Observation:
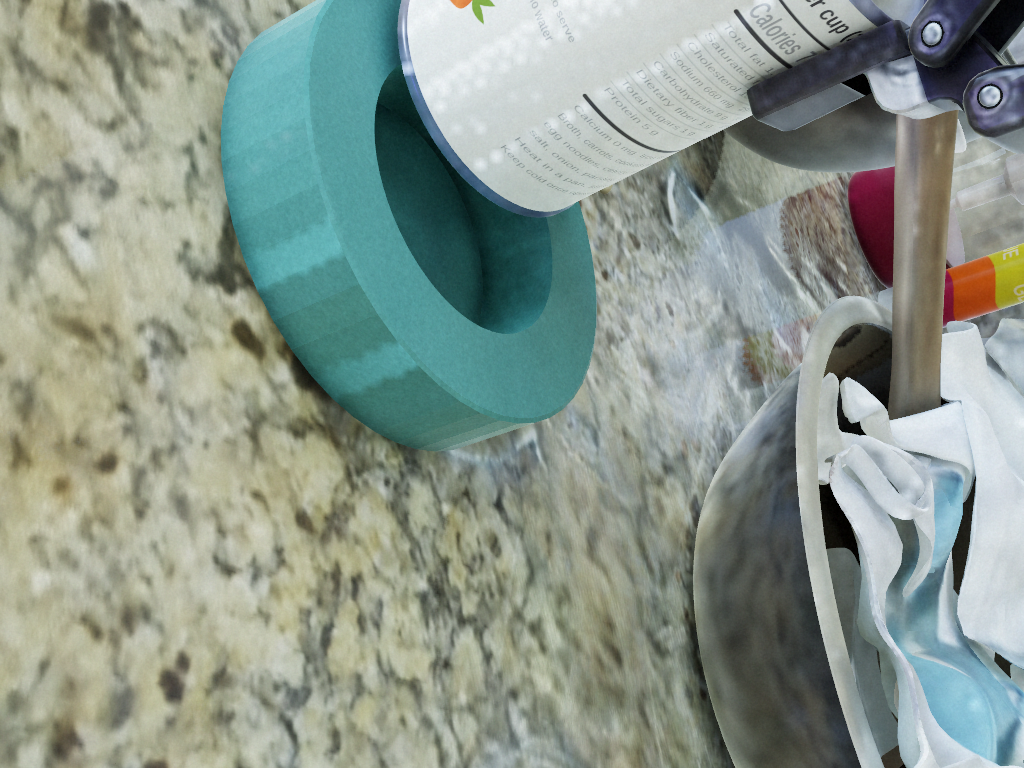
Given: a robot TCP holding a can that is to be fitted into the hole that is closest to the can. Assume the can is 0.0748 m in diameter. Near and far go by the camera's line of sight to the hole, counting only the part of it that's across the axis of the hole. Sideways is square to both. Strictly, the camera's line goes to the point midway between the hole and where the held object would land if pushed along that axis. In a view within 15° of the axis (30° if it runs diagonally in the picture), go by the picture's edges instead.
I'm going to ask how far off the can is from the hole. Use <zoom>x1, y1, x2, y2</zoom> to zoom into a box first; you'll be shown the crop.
<zoom>260, 0, 830, 570</zoom>
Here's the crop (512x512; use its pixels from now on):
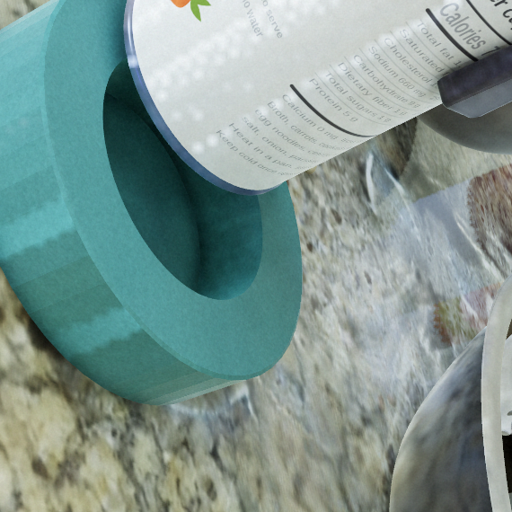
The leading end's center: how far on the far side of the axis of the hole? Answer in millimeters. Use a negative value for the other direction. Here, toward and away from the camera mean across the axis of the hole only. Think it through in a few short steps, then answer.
Leading end at (214, 80), hole at (188, 176)
Gap along the axis ≈ 9.8 mm
Pushed straight in, it lands at (188, 93)
Its miss has a component of 34.9 px farther from the camera
Scale that way ≈ 1.59 px/mm
Offset = 34.9 / 1.59 = 21.9 mm
Final answer: 21.9
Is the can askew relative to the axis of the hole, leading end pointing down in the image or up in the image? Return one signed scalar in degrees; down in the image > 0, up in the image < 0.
3
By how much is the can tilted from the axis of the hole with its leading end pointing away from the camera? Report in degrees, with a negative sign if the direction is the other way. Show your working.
Leading end at (214, 80)
50 mm back along its center line: (342, 4)
If it were straight, that would be at (355, 10)
The difference has a component of 7.7 px closer to the camera
At about 1.24 px/mm, that's 7.7 / 1.24 = 6.2 mm
Its tail end leans asin(6.2 / 50) = 7° that way, so its leading end points farther from the camera
Final answer: 7
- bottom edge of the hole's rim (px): (243, 292)
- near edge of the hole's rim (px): (126, 209)
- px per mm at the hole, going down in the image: 3.4
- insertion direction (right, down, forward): [-0.81, 0.29, 0.51]
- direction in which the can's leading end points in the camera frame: [-0.73, 0.29, 0.62]
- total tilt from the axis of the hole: 8 degrees
